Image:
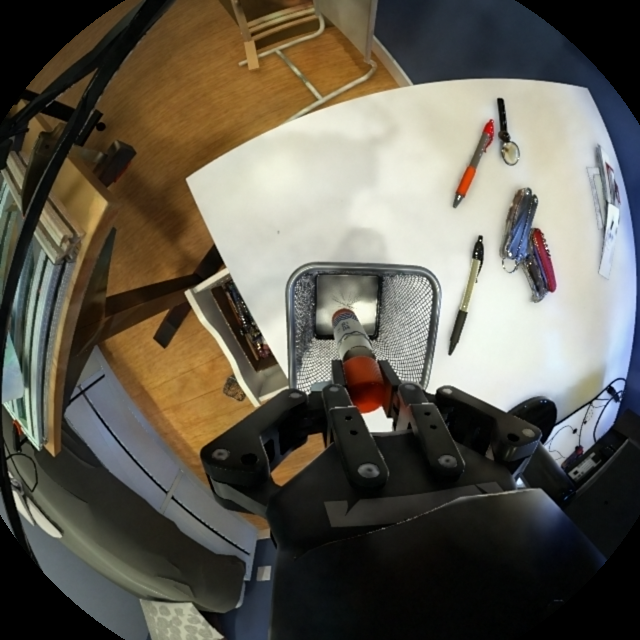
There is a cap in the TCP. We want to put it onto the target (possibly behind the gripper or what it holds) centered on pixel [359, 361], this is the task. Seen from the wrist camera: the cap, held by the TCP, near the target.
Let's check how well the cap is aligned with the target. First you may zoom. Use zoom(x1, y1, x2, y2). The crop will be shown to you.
zoom(300, 320, 400, 420)
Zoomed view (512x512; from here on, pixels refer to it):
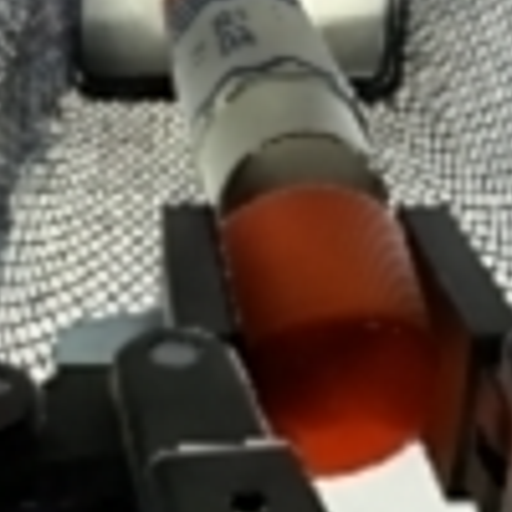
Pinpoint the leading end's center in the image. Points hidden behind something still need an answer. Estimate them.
(304, 272)
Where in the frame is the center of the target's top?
(302, 213)
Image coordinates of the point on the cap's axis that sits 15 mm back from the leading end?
(321, 350)
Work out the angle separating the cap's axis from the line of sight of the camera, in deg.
38.8 degrees
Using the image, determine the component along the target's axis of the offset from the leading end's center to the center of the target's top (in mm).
10 mm
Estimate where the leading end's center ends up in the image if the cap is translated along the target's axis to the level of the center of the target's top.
(293, 237)
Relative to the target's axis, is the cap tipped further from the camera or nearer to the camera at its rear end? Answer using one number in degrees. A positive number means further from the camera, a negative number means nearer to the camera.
9.2
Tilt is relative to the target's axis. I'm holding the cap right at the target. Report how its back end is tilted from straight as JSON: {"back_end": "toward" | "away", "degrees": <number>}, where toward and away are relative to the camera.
{"back_end": "away", "degrees": 9.2}
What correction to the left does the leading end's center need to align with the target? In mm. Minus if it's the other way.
-2
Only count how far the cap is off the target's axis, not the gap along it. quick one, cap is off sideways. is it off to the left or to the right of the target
to the left
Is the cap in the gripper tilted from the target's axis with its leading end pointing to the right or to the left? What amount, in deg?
Right, 3.5 degrees
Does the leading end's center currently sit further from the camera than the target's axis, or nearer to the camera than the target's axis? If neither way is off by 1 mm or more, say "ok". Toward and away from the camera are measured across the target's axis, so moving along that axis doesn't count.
Further
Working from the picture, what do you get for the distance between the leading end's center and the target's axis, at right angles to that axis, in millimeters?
4 mm
